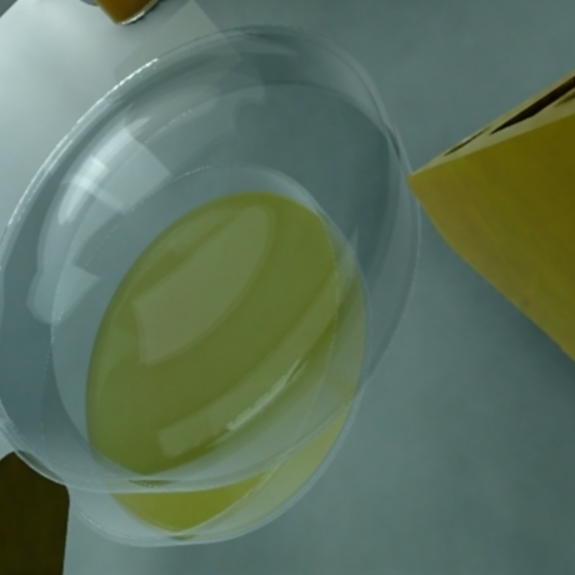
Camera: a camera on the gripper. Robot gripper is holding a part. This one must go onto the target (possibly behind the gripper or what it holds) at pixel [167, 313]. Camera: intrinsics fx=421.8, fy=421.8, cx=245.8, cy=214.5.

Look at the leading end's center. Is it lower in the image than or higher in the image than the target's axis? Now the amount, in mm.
19.3 mm higher

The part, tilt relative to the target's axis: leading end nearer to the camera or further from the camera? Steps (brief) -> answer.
Leading end at (200, 243)
20 mm back along its center line: (148, 205)
If it were straight, that would be at (144, 202)
The difference has a component of 4.3 px nearer to the camera
At about 2.58 px/mm, that's 4.3 / 2.58 = 1.7 mm
Its rear end leans asin(1.7 / 20) = 5° that way, so its leading end points further from the camera
So: Further

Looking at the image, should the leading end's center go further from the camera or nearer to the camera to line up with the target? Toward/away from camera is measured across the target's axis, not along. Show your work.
Leading end at (200, 243), target at (167, 313)
Gap along the axis ≈ 9.5 mm
Pushed straight on, it lands at (222, 259)
Its miss has a component of 19.2 px nearer to the camera
Scale that way ≈ 2.59 px/mm
Offset = 19.2 / 2.59 = 7.4 mm
So: Further
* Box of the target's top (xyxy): [39, 161, 342, 546]
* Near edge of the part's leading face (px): (396, 341)
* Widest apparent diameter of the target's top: 407 px
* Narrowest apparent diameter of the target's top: 271 px
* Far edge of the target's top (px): (90, 256)
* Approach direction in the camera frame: [0.53, 0.49, 0.69]
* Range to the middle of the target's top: 11.8 cm
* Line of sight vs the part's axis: 44°
